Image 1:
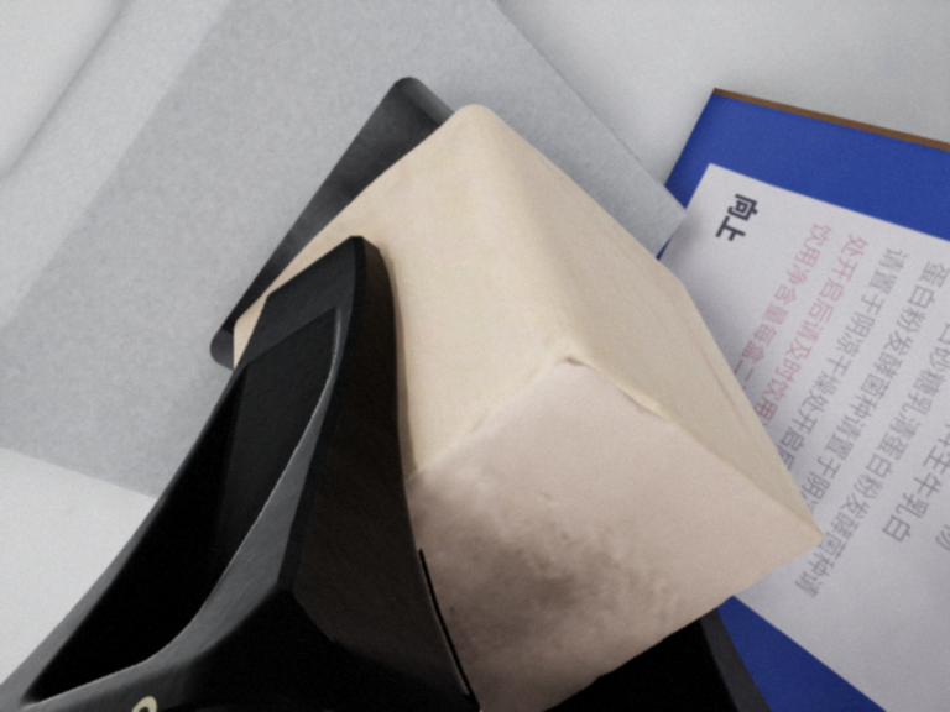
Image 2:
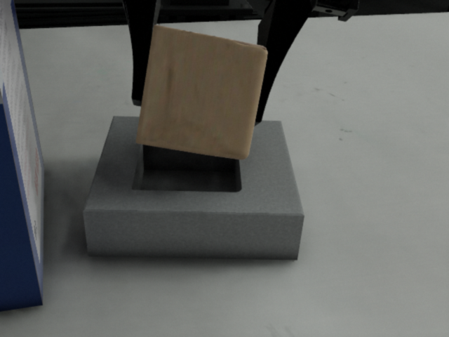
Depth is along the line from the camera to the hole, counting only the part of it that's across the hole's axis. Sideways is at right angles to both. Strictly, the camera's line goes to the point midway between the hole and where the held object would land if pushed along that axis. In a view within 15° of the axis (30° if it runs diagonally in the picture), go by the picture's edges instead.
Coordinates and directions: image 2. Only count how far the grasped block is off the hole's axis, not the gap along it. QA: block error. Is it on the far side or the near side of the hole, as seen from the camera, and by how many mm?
Near side, 3.8 mm
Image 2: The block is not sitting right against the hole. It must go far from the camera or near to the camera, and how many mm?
Far from the camera, by 3.8 mm.
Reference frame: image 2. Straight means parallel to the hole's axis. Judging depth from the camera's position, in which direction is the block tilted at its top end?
Away from the camera's position
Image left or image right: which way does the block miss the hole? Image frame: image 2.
Image right
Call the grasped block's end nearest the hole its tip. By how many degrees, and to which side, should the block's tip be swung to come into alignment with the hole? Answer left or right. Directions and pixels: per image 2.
9 degrees, right
